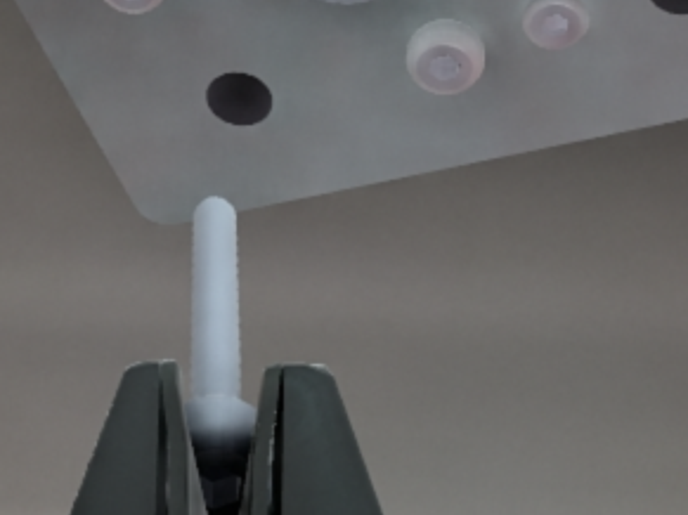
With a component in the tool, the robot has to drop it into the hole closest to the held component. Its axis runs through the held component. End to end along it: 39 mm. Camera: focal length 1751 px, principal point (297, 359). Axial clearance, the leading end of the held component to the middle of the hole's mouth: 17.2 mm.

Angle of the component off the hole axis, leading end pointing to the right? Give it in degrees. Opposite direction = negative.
-5
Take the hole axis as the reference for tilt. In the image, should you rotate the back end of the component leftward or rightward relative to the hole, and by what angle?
Leftward, 5°
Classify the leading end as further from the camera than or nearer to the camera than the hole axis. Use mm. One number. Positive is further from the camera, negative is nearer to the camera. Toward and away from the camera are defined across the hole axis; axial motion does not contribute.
-2.0
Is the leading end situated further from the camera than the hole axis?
No
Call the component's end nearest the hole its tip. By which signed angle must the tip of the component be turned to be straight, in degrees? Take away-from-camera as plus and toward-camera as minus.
-18°
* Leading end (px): (214, 213)
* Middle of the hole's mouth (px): (239, 99)
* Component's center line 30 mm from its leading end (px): (215, 407)
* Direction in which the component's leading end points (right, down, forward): [-0.04, -0.50, 0.86]
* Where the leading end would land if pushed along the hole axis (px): (243, 81)
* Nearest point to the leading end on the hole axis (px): (210, 230)
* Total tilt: 19 degrees
